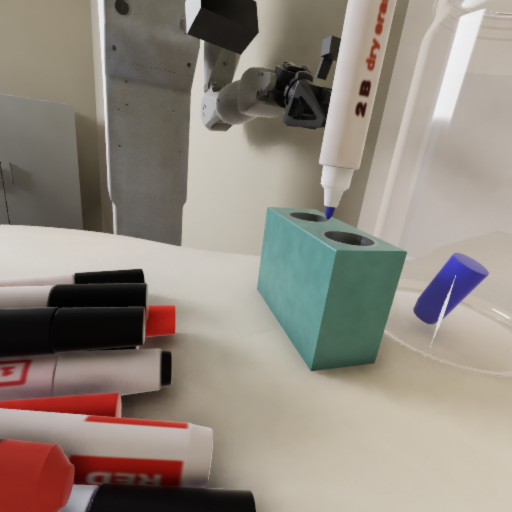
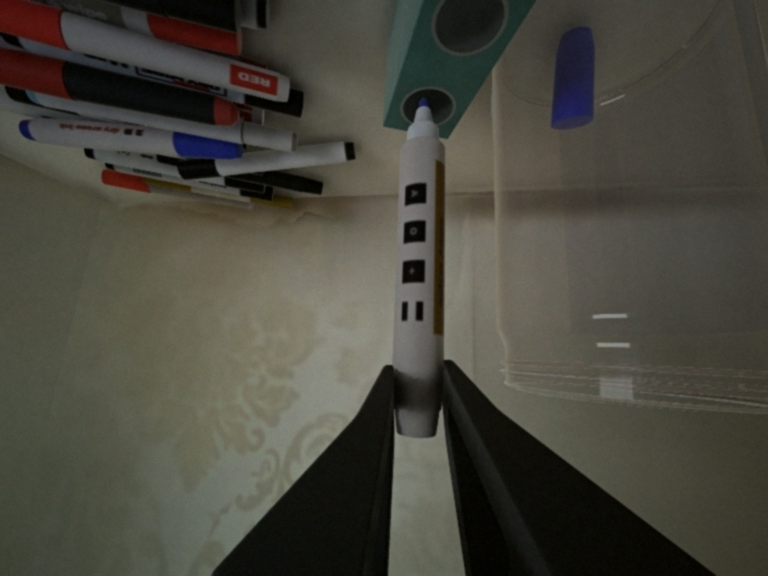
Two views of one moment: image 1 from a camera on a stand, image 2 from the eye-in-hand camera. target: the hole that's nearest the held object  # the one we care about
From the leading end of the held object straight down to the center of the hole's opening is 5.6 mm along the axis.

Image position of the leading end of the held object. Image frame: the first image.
[328, 219]
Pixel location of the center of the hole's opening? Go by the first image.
[348, 238]
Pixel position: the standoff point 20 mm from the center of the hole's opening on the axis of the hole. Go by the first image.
[359, 192]
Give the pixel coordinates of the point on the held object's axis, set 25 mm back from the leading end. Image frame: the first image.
[339, 162]
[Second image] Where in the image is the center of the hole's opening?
[427, 108]
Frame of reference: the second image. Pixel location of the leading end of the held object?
[423, 98]
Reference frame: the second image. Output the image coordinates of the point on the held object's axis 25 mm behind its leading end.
[422, 154]
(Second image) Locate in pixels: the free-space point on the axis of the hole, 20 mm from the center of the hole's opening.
[426, 149]
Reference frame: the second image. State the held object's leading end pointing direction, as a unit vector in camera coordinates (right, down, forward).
[0.04, -0.98, 0.21]
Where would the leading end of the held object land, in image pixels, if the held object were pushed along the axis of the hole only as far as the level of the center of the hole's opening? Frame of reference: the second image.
[424, 86]
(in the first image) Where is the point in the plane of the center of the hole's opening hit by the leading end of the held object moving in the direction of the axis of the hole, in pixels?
[325, 230]
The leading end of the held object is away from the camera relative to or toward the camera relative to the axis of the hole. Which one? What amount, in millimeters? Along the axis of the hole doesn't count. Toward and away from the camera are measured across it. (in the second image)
Toward, 12.1 mm
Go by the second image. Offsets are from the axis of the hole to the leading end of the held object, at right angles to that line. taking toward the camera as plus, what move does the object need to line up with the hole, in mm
-12.1 mm
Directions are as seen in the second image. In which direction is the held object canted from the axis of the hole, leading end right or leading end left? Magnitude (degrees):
Left, 0.5°
